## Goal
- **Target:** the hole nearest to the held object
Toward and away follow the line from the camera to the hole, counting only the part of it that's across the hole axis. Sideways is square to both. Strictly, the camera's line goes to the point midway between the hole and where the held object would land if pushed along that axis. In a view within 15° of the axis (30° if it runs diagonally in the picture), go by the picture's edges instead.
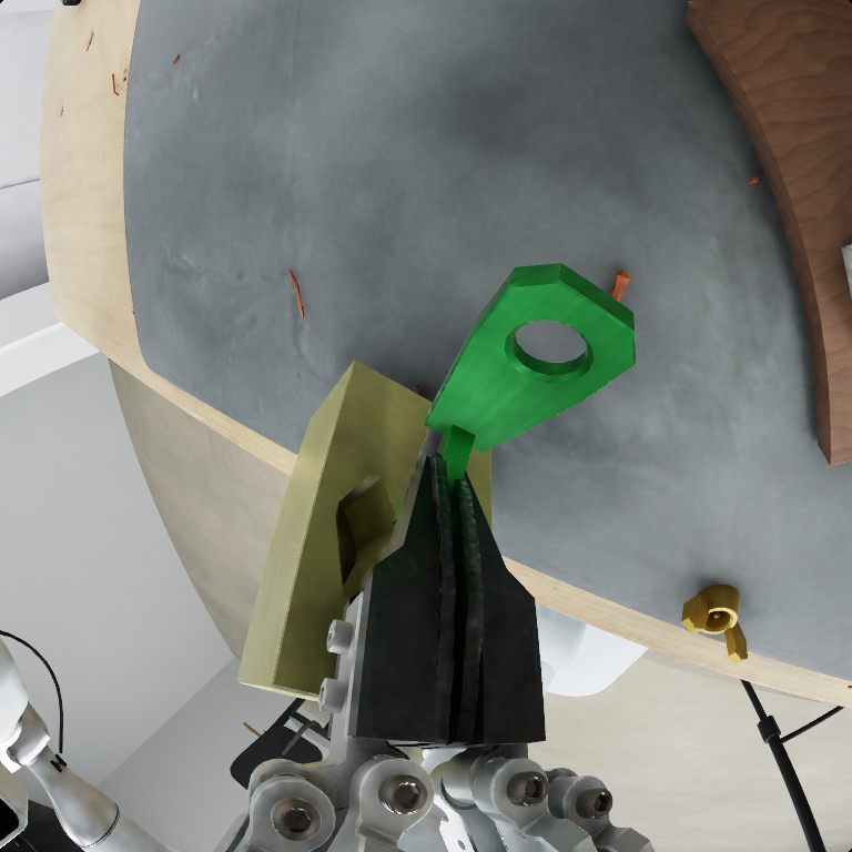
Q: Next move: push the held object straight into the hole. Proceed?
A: Not yet. Tilt the held object's back end 19° farther from the camera, pivoting on its leading end. Move the held object 5.1 mm down in the image and 20.7 mm closer to the camera. Then push it straight in.
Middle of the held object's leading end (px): [423, 468]
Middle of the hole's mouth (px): [366, 533]
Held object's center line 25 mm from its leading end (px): [460, 436]
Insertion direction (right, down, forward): [-0.57, 0.51, 0.64]
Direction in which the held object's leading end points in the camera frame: [-0.34, 0.38, 0.86]
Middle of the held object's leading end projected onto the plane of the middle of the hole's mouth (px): [402, 484]
